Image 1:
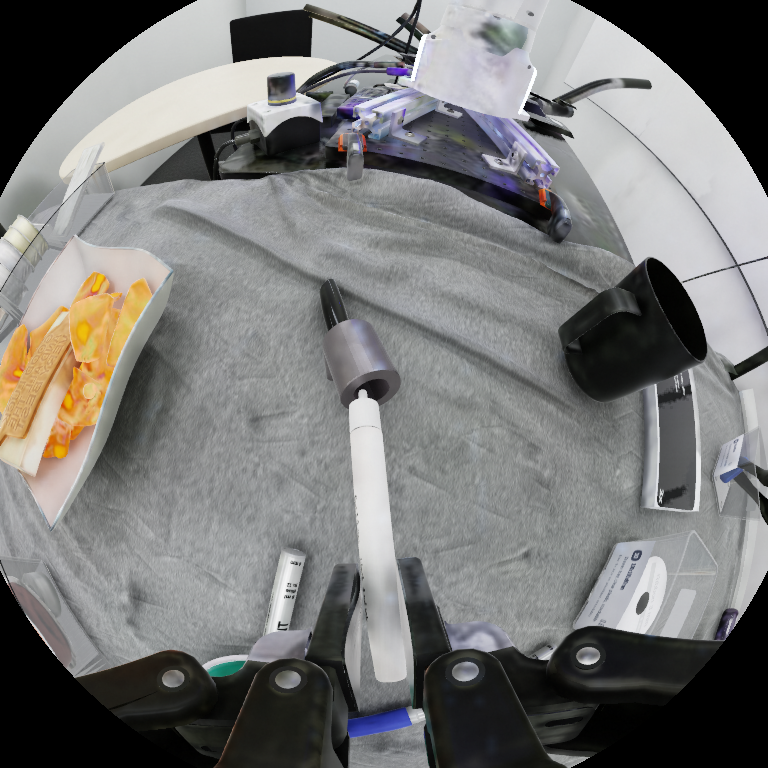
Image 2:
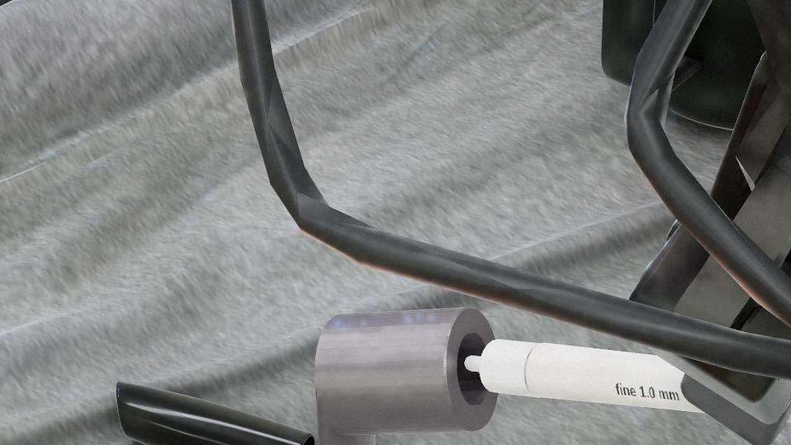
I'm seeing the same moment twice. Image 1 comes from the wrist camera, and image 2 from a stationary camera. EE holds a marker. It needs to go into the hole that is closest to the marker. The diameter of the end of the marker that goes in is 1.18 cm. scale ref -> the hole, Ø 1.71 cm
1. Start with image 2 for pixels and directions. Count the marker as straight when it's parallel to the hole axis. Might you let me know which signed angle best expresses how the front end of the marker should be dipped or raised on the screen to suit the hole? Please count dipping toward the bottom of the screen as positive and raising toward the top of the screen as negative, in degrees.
+7°
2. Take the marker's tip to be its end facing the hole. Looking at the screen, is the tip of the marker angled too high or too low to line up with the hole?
Too high
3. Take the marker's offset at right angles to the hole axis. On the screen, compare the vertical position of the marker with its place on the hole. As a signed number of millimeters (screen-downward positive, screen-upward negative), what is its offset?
-1.5 mm
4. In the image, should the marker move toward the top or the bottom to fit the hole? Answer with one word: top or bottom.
bottom
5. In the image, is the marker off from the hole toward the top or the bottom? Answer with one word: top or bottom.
top
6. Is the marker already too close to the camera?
Yes
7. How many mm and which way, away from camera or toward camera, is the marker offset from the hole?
7.1 mm toward the camera.
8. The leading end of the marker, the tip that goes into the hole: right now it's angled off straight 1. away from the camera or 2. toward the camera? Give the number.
1
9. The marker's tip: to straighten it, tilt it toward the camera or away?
Toward, by 14°.
